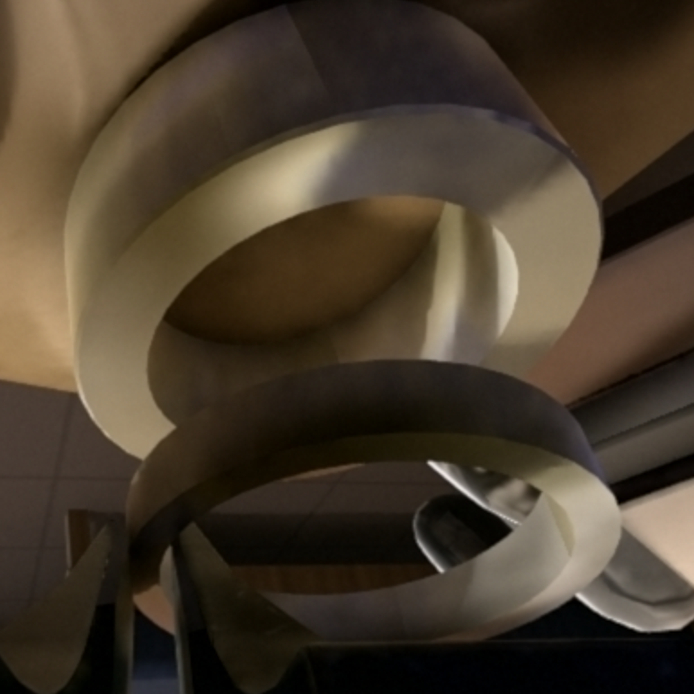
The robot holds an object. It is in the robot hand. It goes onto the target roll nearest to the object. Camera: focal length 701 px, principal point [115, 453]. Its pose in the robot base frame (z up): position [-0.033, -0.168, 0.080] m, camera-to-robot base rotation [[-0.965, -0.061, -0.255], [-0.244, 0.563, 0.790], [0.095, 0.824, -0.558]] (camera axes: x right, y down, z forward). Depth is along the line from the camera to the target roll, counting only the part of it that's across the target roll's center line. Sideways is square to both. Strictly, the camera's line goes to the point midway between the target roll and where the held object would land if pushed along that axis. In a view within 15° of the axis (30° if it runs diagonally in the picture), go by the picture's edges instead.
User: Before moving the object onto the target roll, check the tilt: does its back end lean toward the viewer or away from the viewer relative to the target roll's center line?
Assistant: toward
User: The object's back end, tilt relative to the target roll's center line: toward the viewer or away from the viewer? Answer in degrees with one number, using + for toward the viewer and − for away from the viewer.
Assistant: 6
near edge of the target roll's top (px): [262, 143]
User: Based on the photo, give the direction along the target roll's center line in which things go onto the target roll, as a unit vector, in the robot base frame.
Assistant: [0.00, 0.00, -1.00]
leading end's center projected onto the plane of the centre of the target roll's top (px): [304, 394]
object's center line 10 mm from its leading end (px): [349, 555]
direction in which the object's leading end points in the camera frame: [0.04, -0.79, 0.61]
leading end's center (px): [341, 513]
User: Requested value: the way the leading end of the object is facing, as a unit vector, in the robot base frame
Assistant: [-0.14, 0.03, -0.99]
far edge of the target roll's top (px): [359, 468]
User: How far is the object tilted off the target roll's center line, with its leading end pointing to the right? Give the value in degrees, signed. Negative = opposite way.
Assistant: 6
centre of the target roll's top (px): [325, 351]
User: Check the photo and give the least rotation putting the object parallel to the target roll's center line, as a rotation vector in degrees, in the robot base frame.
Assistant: [-2, -8, 0]
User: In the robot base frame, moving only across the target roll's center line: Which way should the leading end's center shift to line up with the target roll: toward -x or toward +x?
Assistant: +x
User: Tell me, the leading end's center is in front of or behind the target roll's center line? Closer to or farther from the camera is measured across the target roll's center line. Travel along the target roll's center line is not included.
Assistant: behind
